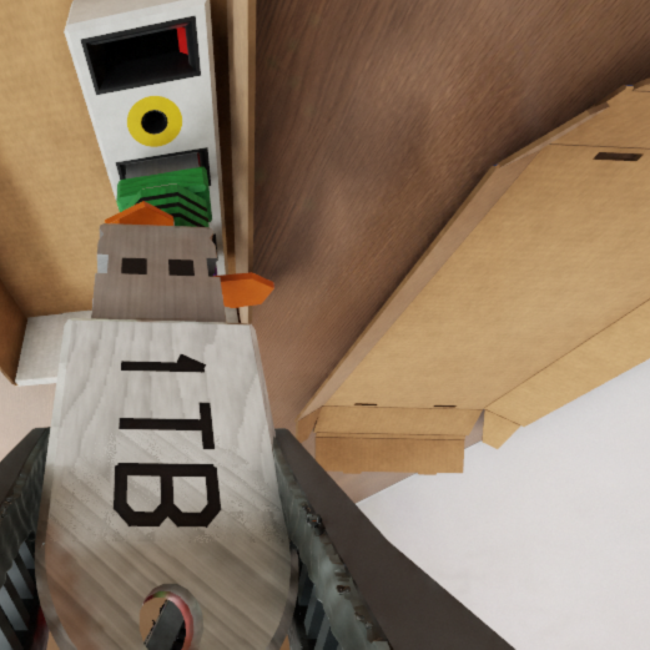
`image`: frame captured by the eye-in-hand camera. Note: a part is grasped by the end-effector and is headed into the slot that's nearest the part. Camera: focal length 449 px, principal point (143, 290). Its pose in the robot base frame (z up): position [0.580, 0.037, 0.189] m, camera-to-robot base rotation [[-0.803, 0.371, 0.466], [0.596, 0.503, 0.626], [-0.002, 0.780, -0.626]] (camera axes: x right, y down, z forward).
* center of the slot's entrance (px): (142, 58)
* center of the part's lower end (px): (154, 238)
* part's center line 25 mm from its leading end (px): (156, 301)
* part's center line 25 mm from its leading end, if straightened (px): (156, 301)
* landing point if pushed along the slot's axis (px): (152, 108)

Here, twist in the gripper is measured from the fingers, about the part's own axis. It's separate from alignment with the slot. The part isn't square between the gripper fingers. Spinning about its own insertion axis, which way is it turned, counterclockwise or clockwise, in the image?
clockwise

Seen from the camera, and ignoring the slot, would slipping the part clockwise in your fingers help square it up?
No

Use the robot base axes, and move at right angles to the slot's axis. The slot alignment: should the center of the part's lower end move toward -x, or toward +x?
-x

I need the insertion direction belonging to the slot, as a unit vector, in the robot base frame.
[0.00, 0.00, -1.00]

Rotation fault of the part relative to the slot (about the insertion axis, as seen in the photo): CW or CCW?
CW

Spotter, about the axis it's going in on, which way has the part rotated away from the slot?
Clockwise

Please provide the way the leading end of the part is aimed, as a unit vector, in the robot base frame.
[0.01, 0.01, -1.00]

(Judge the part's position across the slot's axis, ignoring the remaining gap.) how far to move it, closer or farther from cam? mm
closer, 20.5 mm

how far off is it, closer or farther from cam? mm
farther, 20.5 mm

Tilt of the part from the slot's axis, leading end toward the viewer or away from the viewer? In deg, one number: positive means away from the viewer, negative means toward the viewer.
+1

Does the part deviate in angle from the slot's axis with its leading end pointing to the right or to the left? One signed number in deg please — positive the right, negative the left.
0
